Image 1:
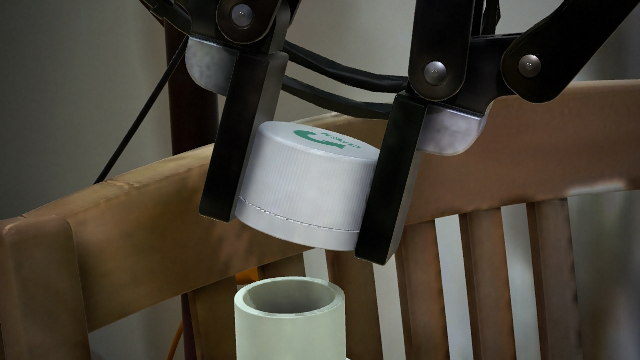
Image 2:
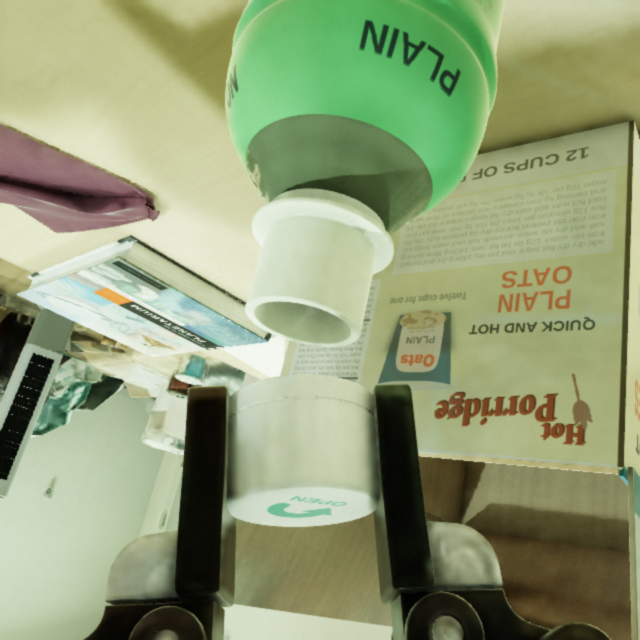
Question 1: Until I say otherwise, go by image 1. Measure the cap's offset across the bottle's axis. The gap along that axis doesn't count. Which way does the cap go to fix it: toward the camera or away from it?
Away from the camera, 3.0 mm.

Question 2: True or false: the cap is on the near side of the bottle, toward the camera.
True

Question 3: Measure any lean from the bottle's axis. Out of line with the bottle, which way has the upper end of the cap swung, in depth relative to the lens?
Away from the lens

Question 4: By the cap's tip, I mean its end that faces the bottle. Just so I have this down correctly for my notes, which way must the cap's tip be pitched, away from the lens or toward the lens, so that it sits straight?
Away

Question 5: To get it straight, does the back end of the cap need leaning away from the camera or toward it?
Toward the camera

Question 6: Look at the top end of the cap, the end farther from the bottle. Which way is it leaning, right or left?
Right

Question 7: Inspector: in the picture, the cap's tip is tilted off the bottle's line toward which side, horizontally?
Left

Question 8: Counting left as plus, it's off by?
-2.9 mm

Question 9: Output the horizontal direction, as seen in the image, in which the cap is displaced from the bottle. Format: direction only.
right
